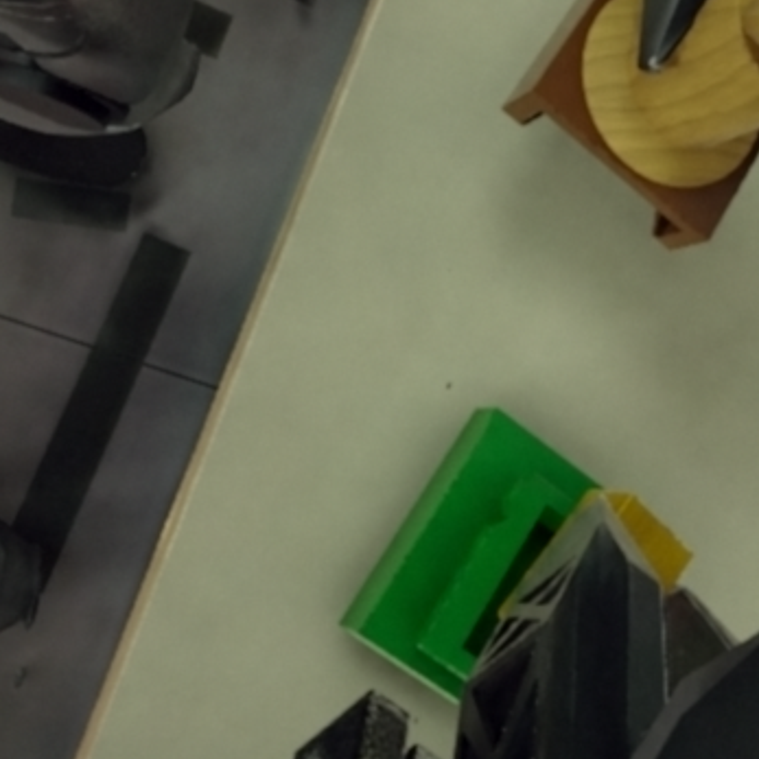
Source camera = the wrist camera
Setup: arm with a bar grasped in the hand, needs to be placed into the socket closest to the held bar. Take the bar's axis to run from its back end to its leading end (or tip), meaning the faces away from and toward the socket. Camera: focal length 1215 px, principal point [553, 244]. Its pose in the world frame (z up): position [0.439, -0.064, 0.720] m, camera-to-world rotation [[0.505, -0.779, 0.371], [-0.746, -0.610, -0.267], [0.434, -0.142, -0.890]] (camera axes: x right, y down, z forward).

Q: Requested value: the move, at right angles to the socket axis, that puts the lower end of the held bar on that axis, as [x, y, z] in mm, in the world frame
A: [-4.6, -0.5, 0.0]
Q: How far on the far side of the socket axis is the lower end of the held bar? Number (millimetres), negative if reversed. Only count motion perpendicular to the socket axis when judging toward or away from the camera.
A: 1.0
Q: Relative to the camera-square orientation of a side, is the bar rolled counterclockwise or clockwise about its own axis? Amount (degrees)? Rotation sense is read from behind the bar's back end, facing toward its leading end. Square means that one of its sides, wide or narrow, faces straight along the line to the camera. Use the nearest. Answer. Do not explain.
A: Clockwise, 28 deg
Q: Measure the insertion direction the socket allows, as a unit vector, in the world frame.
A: [0.00, 0.00, -1.00]
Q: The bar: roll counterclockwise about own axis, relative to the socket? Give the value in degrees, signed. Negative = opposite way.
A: -8
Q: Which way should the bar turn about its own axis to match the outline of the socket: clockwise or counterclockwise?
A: Counterclockwise
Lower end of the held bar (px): [575, 579]
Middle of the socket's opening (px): [543, 601]
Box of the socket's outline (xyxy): [460, 501, 621, 703]
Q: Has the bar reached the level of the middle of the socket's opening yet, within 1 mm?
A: No
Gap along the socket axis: 7.7 mm
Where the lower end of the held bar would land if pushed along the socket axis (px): [555, 575]
